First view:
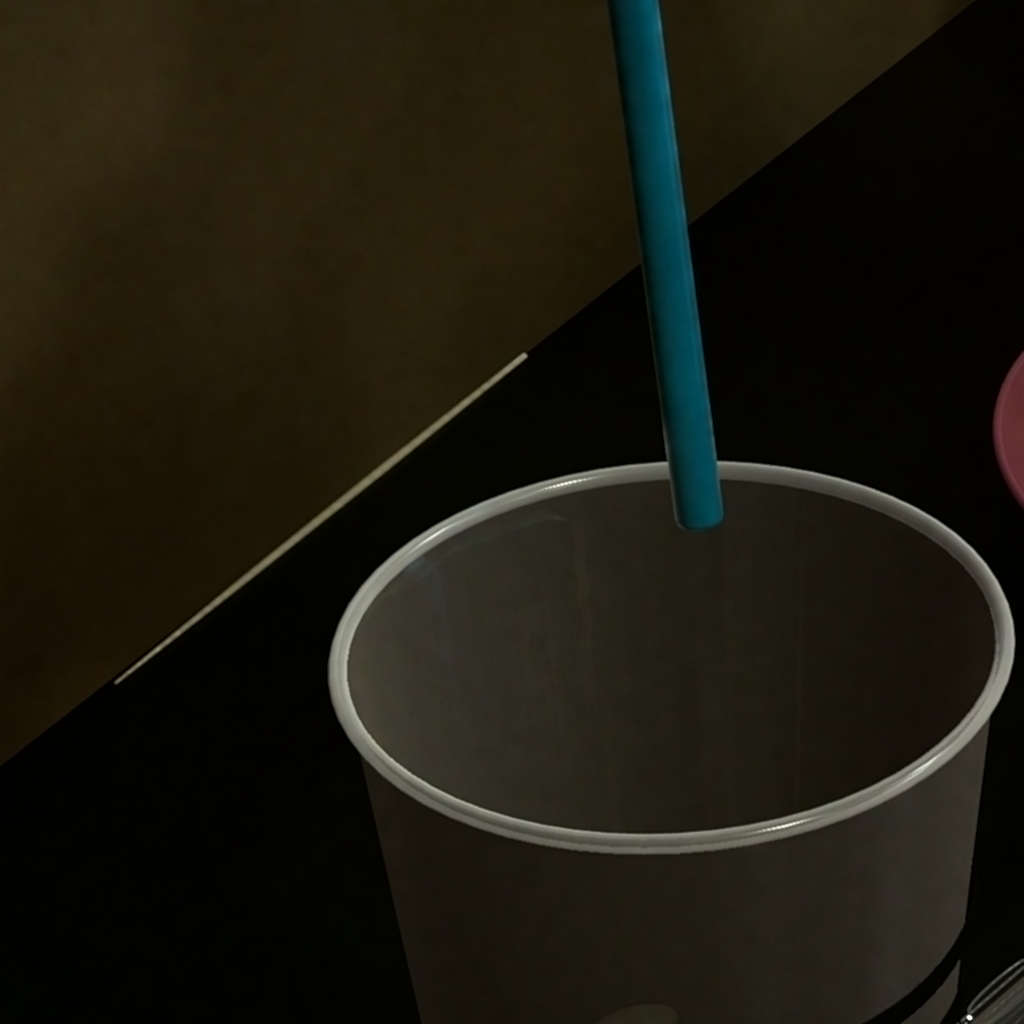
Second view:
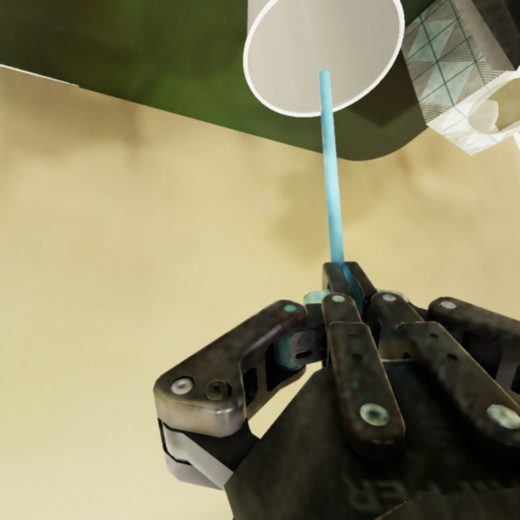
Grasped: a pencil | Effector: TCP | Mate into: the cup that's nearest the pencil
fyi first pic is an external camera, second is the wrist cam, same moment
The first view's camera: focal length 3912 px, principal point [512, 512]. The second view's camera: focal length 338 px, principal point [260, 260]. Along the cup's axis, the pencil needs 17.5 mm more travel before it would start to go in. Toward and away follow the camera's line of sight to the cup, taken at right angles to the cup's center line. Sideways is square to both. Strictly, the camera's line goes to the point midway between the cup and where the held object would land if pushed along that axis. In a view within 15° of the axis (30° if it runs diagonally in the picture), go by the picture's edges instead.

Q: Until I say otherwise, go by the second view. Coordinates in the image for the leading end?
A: [323, 73]
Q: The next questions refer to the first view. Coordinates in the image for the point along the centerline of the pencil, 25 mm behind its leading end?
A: [679, 361]
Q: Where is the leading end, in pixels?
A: [700, 523]
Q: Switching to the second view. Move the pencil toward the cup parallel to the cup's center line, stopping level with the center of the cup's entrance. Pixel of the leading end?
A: [319, 52]
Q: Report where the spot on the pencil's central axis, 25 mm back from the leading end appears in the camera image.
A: [326, 108]
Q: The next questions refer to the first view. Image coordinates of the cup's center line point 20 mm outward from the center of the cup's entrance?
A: [661, 517]
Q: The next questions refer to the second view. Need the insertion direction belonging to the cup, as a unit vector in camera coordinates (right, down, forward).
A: [-0.10, -0.93, 0.35]
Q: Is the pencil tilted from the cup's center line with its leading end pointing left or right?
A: Right
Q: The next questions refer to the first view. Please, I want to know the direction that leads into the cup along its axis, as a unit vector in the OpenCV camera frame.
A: [0.08, 0.85, 0.52]
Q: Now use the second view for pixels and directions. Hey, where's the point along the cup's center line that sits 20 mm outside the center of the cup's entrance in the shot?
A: [327, 83]
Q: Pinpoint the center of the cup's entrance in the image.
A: [321, 59]
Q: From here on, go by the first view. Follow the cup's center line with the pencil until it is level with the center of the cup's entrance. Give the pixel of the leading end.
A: [706, 626]
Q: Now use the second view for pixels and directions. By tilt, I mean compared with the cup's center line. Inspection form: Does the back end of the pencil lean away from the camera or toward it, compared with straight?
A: The back end leans 2° away from the camera.
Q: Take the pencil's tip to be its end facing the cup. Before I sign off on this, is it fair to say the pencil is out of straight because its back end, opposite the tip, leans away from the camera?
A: Yes
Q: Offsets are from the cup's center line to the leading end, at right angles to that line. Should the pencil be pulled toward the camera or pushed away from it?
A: pushed
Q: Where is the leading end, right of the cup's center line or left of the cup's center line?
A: Left
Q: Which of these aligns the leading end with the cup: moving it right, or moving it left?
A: Right
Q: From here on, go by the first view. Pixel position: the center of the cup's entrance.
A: [669, 636]
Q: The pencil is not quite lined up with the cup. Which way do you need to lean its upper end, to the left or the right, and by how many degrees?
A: To the right, 4°
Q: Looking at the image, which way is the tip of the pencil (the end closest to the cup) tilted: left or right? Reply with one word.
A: right
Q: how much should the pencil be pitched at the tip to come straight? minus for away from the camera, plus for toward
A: -6°
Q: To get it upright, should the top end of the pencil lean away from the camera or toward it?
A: toward
